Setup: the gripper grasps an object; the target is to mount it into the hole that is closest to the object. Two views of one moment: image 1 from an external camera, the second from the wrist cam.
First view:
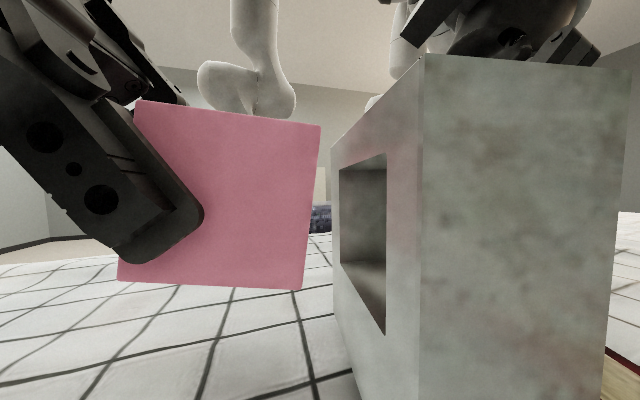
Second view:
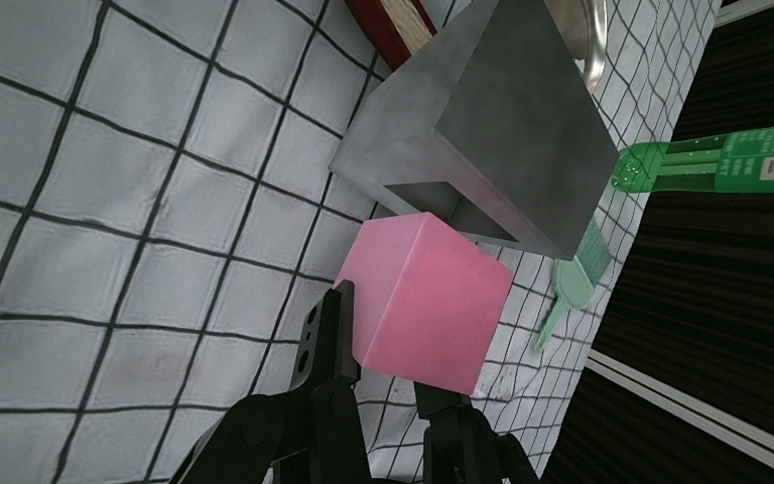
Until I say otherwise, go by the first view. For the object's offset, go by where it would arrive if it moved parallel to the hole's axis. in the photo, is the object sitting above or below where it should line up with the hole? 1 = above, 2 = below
1
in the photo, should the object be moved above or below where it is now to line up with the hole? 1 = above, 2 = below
2
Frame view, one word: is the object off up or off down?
up
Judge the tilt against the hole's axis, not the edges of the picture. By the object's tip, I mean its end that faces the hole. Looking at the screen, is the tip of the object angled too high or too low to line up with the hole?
Too low
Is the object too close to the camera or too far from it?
Too far
